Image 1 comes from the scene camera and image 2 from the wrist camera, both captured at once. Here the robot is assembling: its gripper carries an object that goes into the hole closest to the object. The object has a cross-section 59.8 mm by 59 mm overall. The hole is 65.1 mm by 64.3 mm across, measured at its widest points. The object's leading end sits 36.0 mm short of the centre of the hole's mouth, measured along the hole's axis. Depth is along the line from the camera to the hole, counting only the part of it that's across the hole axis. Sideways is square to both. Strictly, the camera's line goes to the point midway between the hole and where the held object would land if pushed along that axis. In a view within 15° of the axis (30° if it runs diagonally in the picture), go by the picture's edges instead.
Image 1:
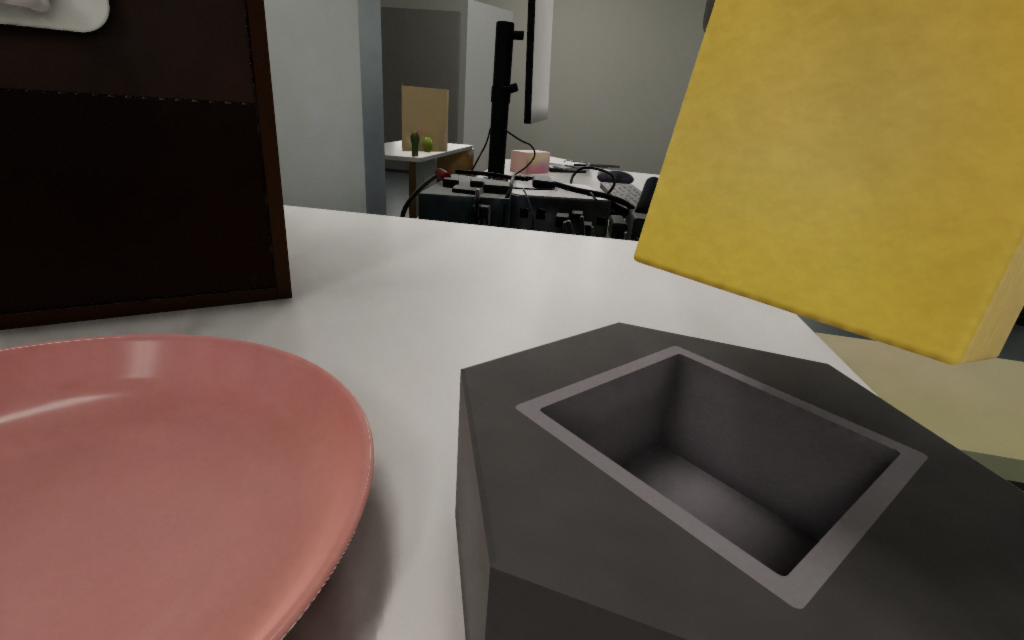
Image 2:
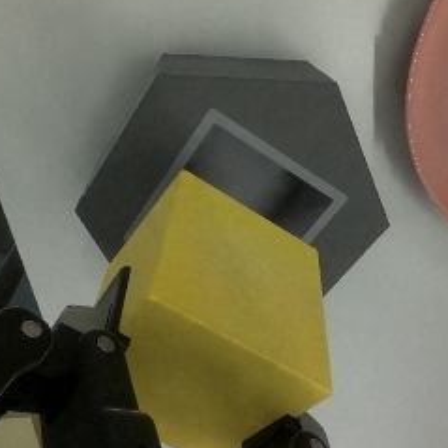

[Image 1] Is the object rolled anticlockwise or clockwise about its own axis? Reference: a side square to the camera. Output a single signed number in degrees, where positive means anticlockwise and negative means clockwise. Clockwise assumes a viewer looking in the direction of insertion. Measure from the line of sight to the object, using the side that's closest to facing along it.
-17
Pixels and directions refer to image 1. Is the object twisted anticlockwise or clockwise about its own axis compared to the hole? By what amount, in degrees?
0 deg
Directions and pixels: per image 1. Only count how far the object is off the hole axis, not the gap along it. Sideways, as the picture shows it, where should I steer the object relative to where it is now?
Further left
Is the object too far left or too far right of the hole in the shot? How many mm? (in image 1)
Right, 13 mm
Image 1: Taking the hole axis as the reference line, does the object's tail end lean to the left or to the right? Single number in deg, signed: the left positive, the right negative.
-5
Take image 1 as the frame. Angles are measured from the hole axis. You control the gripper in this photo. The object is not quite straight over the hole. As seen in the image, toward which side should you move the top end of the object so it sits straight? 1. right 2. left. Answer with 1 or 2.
2
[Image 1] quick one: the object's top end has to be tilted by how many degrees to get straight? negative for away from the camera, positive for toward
+13°
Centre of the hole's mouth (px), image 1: [715, 430]
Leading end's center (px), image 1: [812, 309]
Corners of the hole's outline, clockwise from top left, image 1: [537, 409], [679, 353], [901, 452], [784, 578]
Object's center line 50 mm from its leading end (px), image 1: [908, 75]
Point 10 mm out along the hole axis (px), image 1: [724, 396]
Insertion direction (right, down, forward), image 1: [-0.07, 0.92, 0.38]
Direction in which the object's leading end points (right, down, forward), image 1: [-0.26, 0.94, 0.23]
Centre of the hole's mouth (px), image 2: [233, 218]
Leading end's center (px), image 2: [208, 257]
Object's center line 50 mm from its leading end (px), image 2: [192, 364]
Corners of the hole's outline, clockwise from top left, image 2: [214, 122], [334, 200], [249, 299], [135, 236]
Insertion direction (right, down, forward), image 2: [0.00, -0.44, 0.90]
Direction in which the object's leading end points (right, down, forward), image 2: [0.14, -0.61, 0.78]
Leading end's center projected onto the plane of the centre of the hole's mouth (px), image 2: [204, 217]
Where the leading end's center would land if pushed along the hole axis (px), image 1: [770, 444]
